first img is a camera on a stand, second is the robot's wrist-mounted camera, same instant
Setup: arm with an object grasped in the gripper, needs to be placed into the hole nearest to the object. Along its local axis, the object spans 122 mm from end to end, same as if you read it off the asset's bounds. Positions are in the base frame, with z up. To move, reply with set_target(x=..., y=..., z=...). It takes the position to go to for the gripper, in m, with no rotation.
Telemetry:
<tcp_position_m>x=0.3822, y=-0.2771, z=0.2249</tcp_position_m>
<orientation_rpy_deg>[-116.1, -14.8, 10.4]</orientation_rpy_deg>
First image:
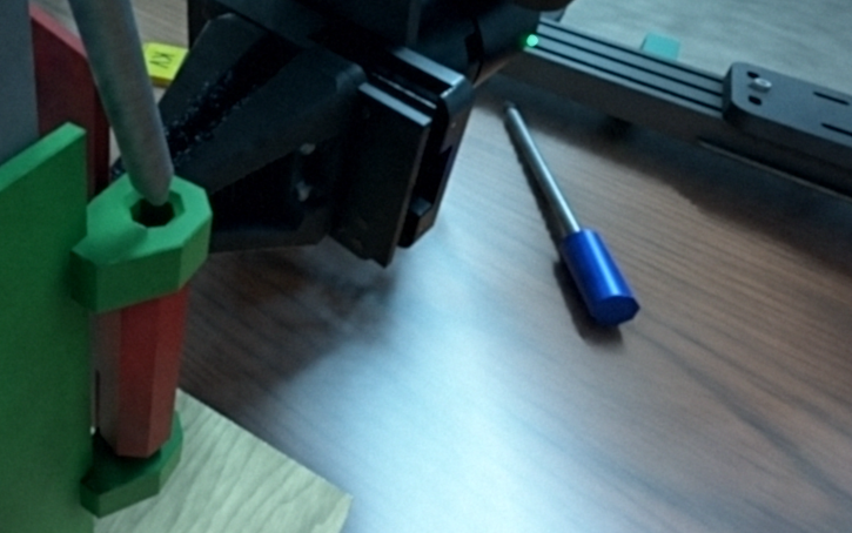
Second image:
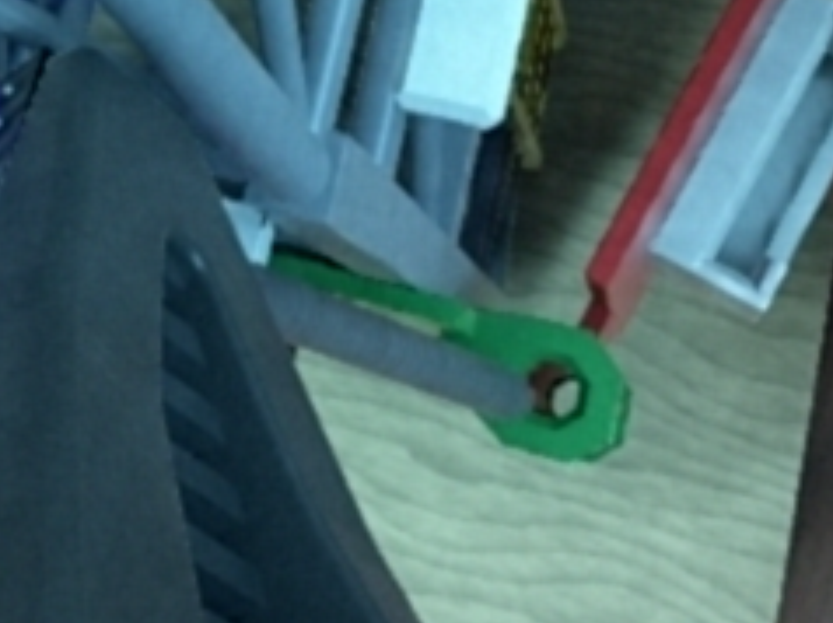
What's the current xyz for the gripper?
x=0.3822, y=-0.2771, z=0.2249
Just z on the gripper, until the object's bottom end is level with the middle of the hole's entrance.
set_target(x=0.3822, y=-0.2771, z=0.2210)
